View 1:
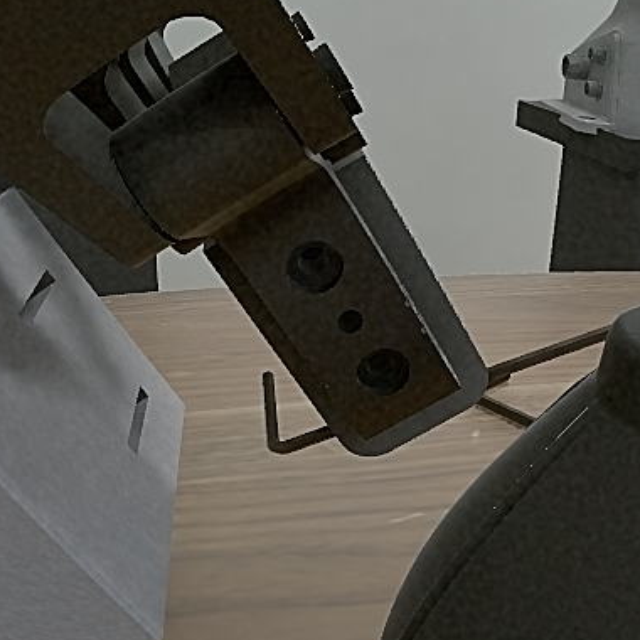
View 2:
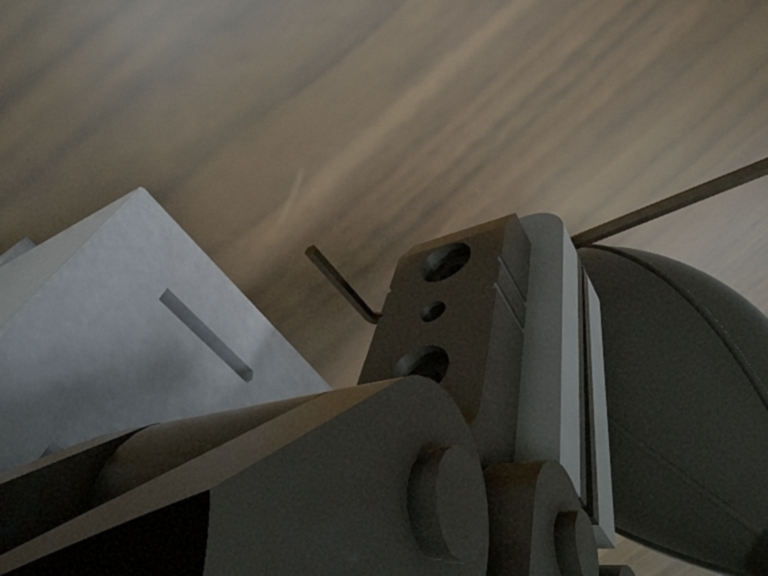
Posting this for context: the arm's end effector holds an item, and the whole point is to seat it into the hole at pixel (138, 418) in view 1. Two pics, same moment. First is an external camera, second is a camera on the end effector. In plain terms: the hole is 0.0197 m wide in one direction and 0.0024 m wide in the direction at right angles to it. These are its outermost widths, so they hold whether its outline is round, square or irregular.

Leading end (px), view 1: [262, 415]
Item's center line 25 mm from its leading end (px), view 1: [418, 358]
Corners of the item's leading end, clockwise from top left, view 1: [255, 375], [259, 383], [270, 460], [265, 452]
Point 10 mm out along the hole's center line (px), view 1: [188, 385]
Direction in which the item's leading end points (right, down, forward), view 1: [-0.94, 0.34, 0.06]
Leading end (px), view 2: [338, 292]
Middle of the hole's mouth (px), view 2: [210, 338]
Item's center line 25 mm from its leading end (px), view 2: [496, 224]
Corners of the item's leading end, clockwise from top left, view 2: [300, 250], [371, 321], [371, 330], [299, 259]
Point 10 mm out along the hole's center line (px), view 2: [257, 324]
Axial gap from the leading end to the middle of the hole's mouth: 18 mm
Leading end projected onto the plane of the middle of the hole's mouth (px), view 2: [254, 319]
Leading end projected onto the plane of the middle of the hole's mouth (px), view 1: [169, 473]

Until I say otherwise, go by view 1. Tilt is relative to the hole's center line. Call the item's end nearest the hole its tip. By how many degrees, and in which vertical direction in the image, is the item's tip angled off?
10.8° up

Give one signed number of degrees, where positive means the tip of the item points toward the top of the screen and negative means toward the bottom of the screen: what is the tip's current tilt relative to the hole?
10.8

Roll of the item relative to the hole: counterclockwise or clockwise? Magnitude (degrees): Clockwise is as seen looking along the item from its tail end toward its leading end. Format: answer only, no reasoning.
11.2° counterclockwise

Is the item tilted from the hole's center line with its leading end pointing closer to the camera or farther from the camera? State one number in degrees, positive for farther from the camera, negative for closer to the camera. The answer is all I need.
-3.4

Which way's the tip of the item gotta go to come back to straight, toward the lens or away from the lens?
Away

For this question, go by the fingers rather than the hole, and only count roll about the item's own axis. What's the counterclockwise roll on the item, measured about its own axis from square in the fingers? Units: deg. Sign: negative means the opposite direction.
10.0

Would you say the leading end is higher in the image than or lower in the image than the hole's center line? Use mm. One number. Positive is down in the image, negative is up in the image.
10

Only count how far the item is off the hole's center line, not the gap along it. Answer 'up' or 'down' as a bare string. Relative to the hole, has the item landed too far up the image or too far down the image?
down
